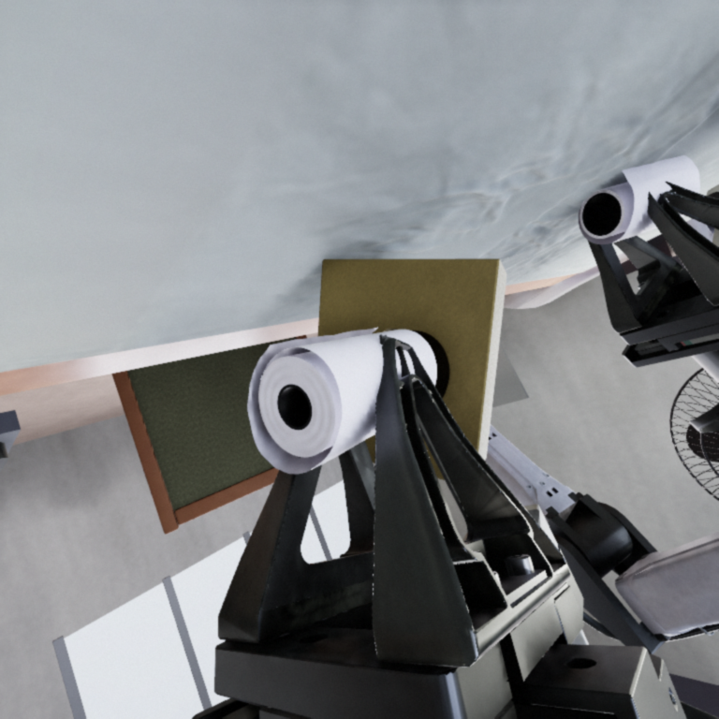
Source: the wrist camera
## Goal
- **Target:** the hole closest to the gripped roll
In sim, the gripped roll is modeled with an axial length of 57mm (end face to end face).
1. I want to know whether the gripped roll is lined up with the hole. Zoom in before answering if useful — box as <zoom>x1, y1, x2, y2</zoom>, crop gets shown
<zoom>260, 250, 490, 480</zoom>
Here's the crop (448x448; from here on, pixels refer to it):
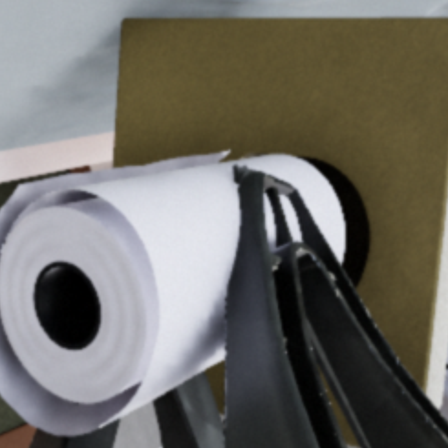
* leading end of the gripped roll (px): [259, 241]
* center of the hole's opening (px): [276, 247]
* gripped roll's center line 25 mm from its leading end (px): [189, 266]
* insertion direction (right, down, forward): [0.42, -0.06, 0.90]
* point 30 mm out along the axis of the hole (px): [219, 266]
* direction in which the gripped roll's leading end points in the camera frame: [0.55, -0.14, 0.82]
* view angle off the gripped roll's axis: 31°
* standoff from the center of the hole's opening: 7.2 mm
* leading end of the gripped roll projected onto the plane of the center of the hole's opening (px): [271, 238]
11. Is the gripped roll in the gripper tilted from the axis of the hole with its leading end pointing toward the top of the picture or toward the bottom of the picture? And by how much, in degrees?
1° up
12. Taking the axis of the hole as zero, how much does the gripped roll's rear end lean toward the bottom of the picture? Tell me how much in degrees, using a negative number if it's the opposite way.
1
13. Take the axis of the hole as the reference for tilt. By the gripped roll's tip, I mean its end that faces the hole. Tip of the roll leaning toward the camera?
Yes
